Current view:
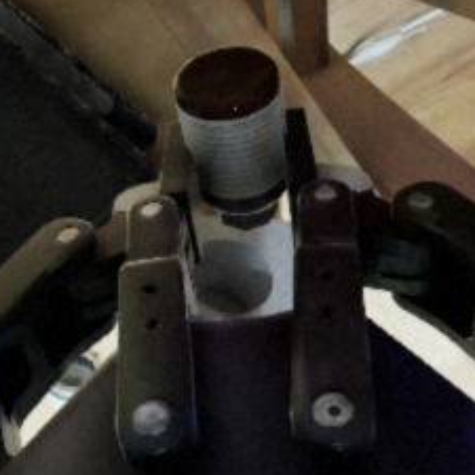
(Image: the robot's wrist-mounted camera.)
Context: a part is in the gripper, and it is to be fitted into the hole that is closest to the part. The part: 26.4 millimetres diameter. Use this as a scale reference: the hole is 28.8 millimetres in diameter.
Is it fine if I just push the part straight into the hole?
No. Tilt the part's tail end 17 degrees right, pivoting on its leading end. Then slide it straight in.

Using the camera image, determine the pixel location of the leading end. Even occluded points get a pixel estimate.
(247, 207)

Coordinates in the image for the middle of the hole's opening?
(228, 275)

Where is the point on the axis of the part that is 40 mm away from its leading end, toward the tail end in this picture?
(229, 96)

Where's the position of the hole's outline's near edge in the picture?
(218, 311)

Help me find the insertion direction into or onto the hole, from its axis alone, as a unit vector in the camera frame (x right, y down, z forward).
[-0.12, 0.70, 0.70]

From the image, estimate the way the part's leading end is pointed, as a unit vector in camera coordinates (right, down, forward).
[0.18, 0.73, 0.66]

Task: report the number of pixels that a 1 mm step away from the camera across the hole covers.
2.5

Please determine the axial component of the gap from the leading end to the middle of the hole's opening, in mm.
33 mm

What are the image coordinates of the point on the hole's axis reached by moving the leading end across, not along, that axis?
(247, 208)

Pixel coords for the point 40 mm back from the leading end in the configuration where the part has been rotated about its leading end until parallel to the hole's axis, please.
(277, 100)

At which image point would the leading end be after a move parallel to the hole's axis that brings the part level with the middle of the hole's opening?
(228, 273)
